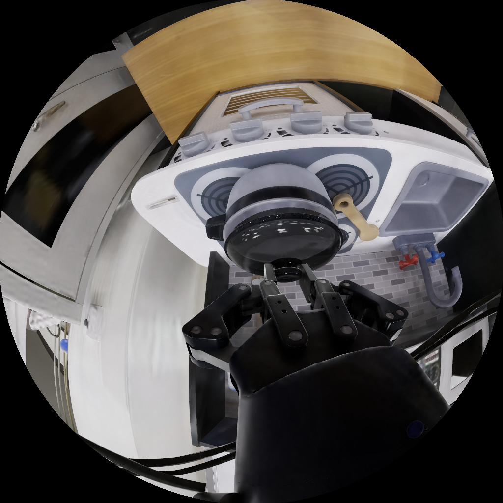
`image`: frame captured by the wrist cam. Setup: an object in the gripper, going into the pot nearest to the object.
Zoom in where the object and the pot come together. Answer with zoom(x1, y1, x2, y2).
zoom(190, 130, 390, 330)
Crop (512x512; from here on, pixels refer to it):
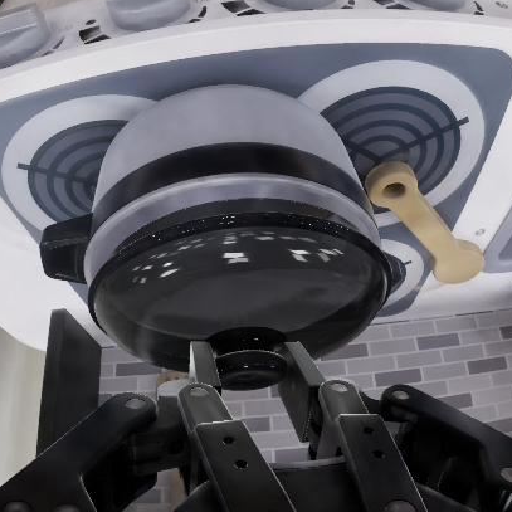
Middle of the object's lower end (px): (239, 287)
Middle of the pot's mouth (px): (234, 281)
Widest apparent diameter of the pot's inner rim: 284 px
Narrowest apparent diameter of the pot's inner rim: 151 px
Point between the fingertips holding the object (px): (243, 364)
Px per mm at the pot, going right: 2.4
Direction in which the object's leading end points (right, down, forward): [0.01, -0.89, 0.45]
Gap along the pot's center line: 0.50 cm
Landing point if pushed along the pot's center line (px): (238, 276)

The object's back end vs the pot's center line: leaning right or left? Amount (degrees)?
Right, 0.4°

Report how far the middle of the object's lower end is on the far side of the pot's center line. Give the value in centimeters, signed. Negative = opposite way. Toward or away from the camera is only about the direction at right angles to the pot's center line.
-0.35

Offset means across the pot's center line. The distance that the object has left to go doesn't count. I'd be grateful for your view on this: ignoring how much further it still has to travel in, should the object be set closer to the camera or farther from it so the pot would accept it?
farther

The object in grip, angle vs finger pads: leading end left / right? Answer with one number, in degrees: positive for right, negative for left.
+0.4
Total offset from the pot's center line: 0.40 cm
